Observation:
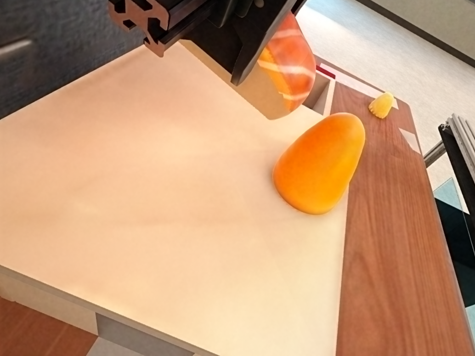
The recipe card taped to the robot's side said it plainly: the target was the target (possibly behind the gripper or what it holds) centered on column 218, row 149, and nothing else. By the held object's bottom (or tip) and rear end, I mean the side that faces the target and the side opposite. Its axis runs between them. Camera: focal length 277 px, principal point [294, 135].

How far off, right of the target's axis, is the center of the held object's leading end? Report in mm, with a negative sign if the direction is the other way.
-5

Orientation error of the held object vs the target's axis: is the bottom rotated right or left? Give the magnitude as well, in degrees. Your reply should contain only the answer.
Left, 15.7°

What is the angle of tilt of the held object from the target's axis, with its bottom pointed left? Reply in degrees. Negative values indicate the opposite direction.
15.7

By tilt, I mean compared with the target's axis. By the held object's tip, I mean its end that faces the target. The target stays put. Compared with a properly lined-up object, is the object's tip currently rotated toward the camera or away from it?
The tip is rotated 11.1° away from the camera.

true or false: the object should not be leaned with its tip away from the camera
true

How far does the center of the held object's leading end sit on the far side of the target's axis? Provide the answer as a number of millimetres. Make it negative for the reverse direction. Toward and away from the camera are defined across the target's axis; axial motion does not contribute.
7

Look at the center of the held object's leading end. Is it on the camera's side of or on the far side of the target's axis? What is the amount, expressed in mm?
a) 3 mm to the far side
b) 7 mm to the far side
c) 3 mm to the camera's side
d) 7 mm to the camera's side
b

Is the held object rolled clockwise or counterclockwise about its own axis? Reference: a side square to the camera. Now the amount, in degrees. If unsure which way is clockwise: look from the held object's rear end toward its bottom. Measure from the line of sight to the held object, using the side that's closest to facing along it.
Clockwise, 1.7°
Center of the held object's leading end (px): [237, 62]
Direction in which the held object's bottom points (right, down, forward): [-0.63, 0.42, 0.66]
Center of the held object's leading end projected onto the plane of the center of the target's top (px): [212, 136]
